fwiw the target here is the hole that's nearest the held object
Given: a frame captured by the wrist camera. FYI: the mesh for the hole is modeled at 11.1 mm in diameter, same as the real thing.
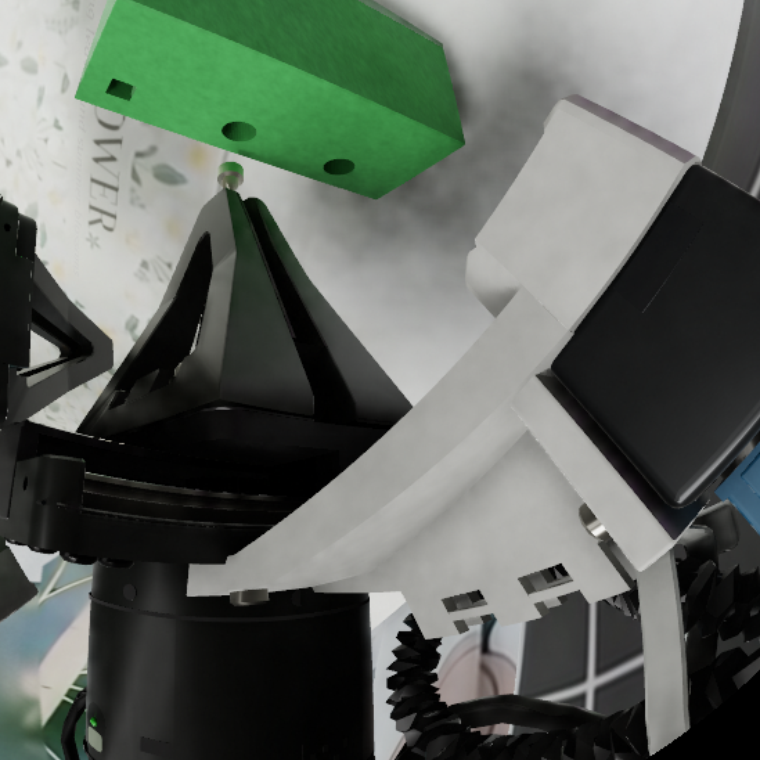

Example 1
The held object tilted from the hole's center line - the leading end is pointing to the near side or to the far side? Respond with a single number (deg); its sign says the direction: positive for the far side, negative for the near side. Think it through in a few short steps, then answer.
If it were straight, the held object would be seen about 60° from end-on
It's seen about 47° from end-on
Its rear end leans 60 - 47 = 13° to the near side, so its leading end points to the far side
Answer: +13
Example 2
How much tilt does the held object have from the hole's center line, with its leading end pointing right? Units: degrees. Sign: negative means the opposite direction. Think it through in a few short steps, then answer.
Leading end at (230, 170)
10 mm back along its center line: (230, 194)
If it were straight, that would be at (228, 198)
The difference has a component of 1.7 px right
At about 3.22 px/mm, that's 1.7 / 3.22 = 0.5 mm
Its rear end leans asin(0.5 / 10) = 3° that way, so its leading end points left
Answer: -3
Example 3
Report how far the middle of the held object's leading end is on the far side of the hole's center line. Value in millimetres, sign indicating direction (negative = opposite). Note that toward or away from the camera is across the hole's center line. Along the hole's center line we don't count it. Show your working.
Leading end at (230, 170), hole at (239, 131)
Gap along the axis ≈ 8.9 mm
Pushed straight in, it lands at (232, 147)
Its miss has a component of 16.0 px to the far side
Scale that way ≈ 1.71 px/mm
Offset = 16.0 / 1.71 = 9.4 mm
Answer: +9.4
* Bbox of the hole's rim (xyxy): [221, 121, 256, 141]
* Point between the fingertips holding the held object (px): (233, 203)
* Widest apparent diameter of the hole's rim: 35 px
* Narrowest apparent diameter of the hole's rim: 20 px
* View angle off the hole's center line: 56°
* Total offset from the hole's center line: 9.5 mm
